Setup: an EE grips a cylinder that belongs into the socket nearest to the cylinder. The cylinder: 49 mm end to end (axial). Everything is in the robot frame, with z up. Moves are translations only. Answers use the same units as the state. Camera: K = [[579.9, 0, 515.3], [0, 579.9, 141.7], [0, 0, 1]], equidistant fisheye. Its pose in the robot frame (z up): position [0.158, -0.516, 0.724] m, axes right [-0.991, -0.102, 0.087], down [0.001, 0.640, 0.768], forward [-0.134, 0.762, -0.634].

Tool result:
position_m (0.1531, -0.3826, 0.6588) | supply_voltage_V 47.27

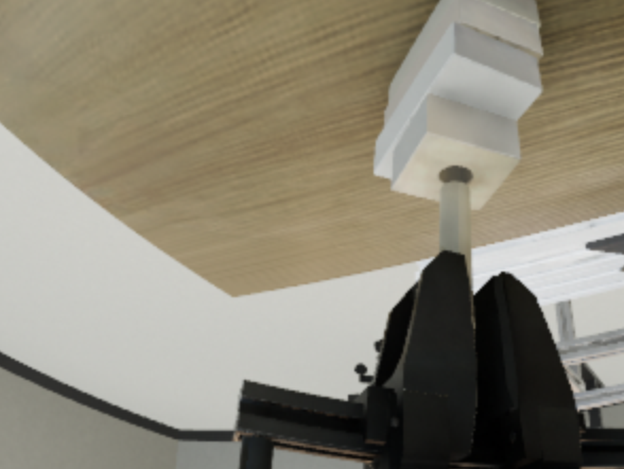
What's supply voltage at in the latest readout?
47.27 V
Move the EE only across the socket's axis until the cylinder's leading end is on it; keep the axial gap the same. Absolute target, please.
(0.1529, -0.3843, 0.6588)
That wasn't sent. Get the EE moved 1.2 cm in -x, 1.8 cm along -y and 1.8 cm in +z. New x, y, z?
(0.1411, -0.4006, 0.6768)
